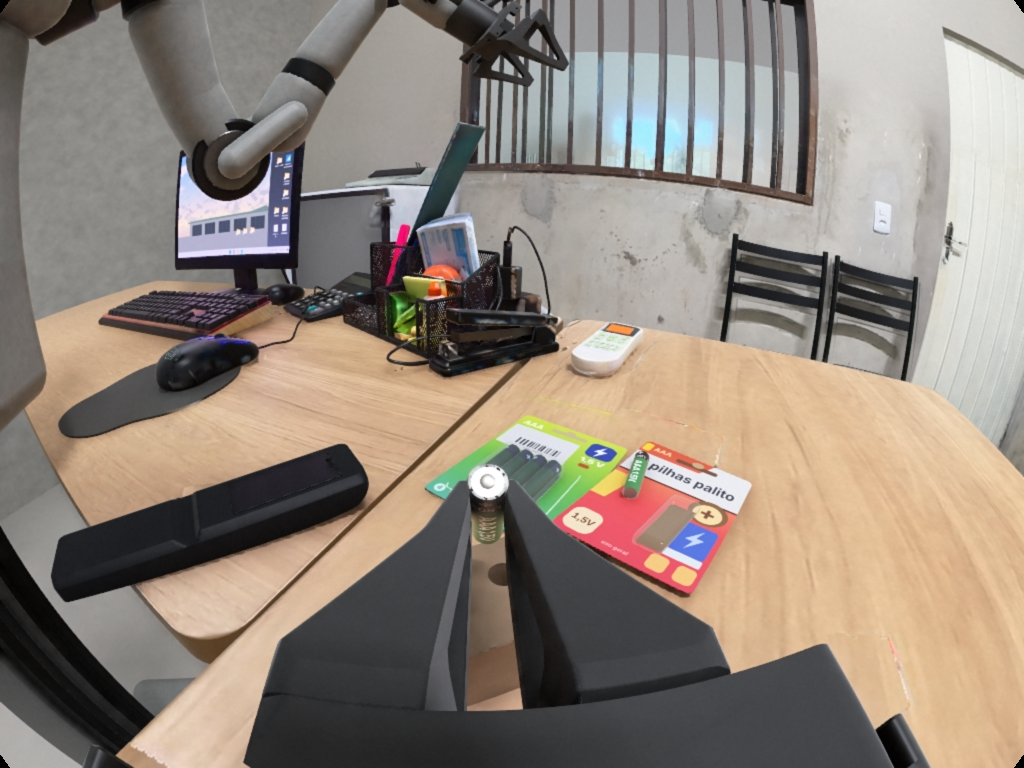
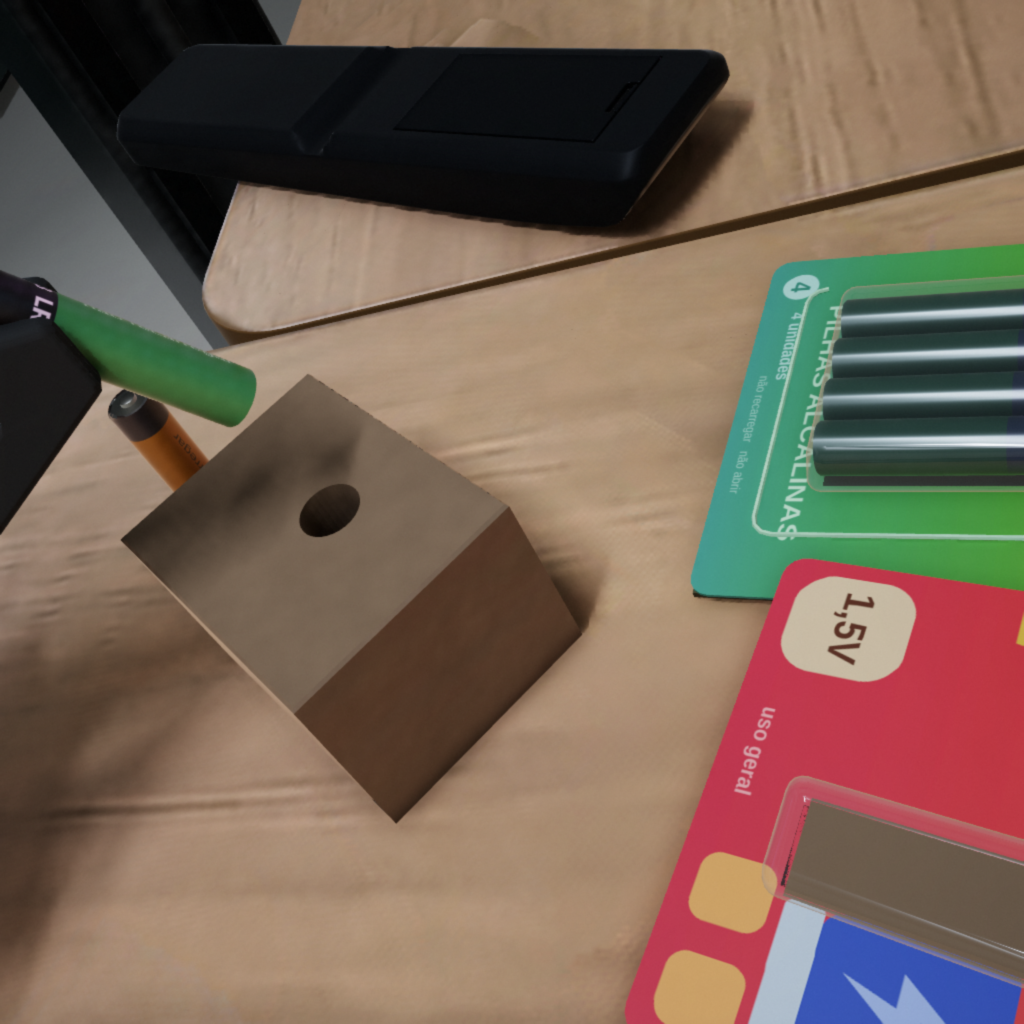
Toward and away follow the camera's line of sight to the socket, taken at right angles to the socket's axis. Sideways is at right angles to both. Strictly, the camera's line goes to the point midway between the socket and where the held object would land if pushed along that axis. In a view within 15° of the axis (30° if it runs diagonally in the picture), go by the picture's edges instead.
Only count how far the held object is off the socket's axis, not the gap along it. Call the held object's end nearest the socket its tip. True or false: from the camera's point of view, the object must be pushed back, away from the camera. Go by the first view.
True
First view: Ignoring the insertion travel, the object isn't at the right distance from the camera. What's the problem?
It's too close to the camera.
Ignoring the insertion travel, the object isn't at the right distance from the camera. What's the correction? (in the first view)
Move it farther from the camera.
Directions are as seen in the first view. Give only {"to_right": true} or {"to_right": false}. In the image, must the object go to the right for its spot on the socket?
{"to_right": true}
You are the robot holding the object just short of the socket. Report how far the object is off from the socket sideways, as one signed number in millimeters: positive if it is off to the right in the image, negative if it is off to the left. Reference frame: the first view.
-6 mm
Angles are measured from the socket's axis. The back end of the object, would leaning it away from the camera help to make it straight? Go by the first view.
Yes
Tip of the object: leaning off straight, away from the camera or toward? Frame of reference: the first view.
Away
